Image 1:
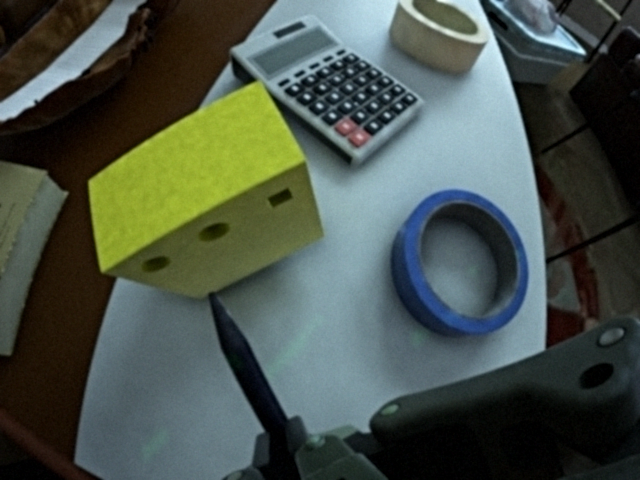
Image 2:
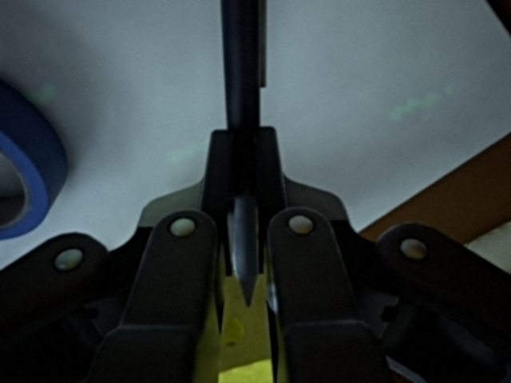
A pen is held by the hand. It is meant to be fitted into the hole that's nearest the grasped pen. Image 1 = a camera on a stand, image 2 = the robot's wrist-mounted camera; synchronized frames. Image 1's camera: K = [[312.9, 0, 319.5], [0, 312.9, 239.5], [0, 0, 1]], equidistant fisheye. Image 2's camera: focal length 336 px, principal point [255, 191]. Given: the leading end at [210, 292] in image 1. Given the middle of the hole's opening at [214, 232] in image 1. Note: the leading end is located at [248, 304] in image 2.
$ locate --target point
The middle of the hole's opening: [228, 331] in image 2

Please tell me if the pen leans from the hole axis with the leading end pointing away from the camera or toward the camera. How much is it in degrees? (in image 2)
14° toward
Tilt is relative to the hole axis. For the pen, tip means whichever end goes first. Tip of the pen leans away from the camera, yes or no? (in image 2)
No
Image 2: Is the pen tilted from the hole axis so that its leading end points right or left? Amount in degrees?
1° left
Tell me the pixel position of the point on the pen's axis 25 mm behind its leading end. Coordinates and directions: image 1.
[241, 359]
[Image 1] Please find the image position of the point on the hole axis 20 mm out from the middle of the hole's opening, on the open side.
[233, 283]
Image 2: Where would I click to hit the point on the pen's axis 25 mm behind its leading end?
[247, 255]
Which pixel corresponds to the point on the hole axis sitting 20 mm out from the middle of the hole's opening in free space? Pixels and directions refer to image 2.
[226, 308]
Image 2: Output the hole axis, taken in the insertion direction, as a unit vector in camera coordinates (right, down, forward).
[0.00, 0.73, 0.68]
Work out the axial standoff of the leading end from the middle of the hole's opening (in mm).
19.3
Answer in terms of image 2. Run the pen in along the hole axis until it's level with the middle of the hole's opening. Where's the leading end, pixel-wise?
[249, 326]
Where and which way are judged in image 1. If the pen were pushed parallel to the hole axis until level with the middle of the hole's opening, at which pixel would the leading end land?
[192, 243]
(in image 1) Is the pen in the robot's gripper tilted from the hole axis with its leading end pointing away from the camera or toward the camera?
Toward
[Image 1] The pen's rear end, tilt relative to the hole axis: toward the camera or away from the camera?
Away
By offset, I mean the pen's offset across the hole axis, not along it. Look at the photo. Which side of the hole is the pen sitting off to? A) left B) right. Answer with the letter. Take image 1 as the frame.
A
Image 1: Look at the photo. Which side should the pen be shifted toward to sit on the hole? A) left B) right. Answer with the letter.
B
